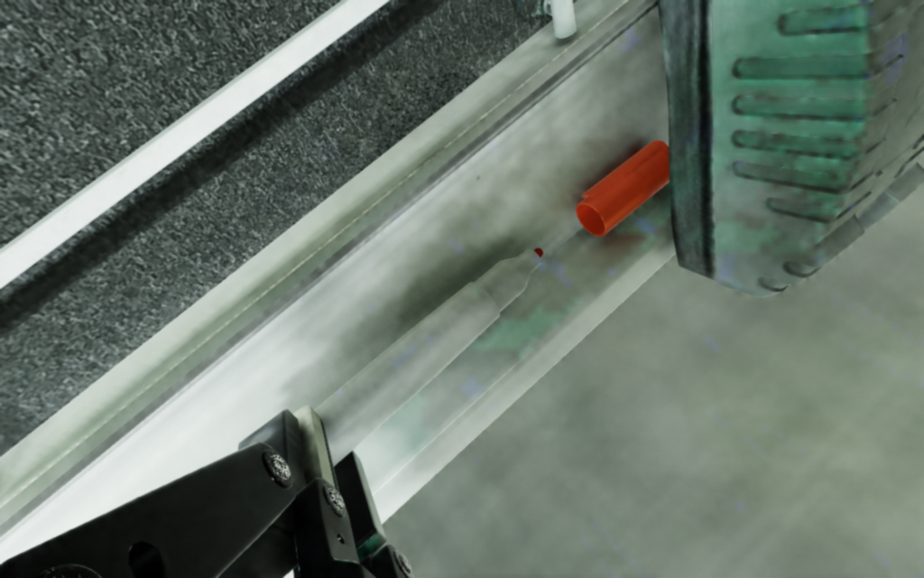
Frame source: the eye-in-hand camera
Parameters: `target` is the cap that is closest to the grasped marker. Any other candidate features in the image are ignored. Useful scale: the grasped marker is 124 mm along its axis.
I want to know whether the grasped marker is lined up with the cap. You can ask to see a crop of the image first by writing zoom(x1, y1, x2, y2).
zoom(470, 160, 620, 310)
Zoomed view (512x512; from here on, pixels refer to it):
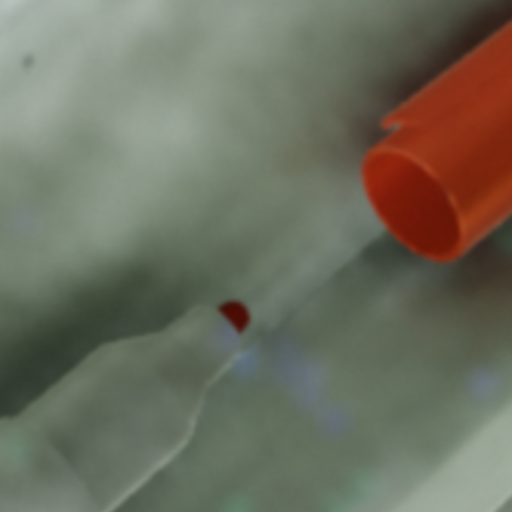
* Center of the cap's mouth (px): (412, 204)
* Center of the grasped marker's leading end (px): (243, 308)
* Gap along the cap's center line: 25.0 mm
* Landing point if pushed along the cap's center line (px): (406, 181)

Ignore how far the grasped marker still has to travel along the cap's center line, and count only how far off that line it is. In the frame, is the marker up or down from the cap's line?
It's up from the line in the frame.

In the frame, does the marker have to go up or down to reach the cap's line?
It has to go down in the frame.

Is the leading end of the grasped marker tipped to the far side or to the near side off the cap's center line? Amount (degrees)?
Far side, 6 degrees

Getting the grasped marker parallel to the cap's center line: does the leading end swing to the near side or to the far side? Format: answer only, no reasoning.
Near side

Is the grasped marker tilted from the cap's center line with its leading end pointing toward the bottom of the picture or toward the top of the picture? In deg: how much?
Up, 3 degrees

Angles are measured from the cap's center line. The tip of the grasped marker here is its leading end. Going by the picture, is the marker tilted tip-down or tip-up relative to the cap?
tip-up

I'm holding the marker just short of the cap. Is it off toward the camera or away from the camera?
It's off toward the camera.
